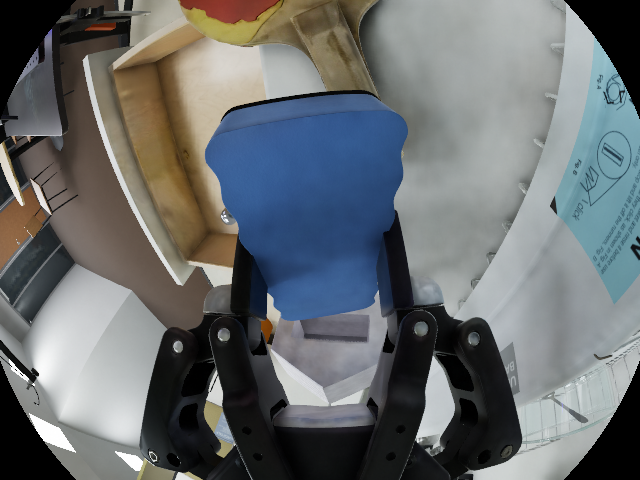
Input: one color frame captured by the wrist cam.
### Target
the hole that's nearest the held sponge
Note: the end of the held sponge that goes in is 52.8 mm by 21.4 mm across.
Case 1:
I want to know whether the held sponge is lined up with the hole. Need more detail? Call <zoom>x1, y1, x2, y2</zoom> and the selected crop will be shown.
<zoom>180, 30, 570, 420</zoom>
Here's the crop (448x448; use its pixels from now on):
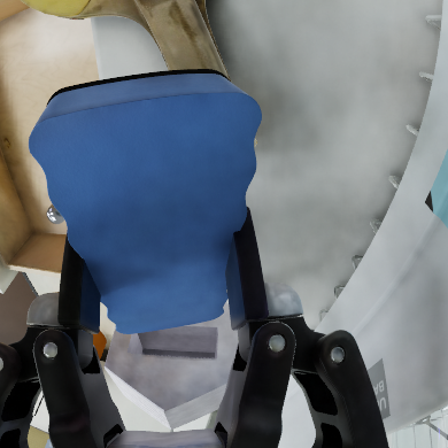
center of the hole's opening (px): [173, 340]
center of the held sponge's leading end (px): [168, 309]
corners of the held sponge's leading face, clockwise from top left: [122, 298], [207, 284], [217, 319], [125, 335]
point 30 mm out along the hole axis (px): [169, 312]
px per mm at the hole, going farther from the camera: 1.4
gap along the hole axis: 33 mm
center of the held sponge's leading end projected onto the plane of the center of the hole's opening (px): [173, 340]
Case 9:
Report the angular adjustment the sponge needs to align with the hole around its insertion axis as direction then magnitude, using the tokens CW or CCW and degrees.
CW 15.7
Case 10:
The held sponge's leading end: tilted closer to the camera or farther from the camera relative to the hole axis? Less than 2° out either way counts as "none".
farther
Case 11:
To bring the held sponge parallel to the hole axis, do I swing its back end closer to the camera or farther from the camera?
farther
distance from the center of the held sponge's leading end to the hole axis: 0 mm
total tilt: 8.9°
